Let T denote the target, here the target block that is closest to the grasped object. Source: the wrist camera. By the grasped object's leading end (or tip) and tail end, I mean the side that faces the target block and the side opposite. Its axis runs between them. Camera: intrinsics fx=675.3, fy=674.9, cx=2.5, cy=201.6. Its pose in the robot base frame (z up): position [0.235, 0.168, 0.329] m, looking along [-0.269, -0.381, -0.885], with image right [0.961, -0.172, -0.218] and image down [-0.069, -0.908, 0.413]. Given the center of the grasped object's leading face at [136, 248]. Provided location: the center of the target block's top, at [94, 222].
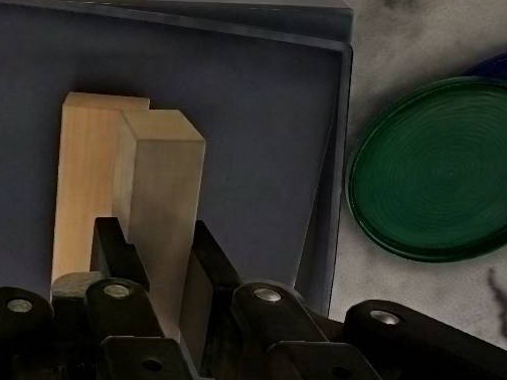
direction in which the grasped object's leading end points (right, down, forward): [0.02, -0.38, 0.92]
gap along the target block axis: 33.5 mm
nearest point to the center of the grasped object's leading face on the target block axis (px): [82, 275]
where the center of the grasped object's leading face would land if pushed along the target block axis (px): [140, 196]

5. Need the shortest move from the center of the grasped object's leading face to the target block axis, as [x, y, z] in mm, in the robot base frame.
[-15.2, -7.6, 0.0]

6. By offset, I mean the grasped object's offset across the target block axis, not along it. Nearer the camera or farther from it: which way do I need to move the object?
Farther from it.

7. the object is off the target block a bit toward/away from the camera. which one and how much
toward, 11.1 mm

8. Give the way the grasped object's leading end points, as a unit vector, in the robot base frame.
[-0.20, -0.01, -0.98]

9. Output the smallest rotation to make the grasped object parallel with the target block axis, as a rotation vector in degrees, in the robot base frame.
[0, -12, 0]

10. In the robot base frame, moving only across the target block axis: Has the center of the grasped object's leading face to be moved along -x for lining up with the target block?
yes

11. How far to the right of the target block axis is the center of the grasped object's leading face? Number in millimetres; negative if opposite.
12.9

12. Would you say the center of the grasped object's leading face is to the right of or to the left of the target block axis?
right

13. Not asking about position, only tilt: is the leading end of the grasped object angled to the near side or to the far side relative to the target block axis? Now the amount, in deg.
3° to the far side

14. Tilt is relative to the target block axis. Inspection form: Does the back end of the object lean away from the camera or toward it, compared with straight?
The back end leans 3° toward the camera.

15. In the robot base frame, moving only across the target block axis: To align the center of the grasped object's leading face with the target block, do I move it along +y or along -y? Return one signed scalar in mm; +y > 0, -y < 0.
-7.6

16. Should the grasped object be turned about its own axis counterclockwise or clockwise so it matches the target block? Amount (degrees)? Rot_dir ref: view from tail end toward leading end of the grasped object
1° clockwise
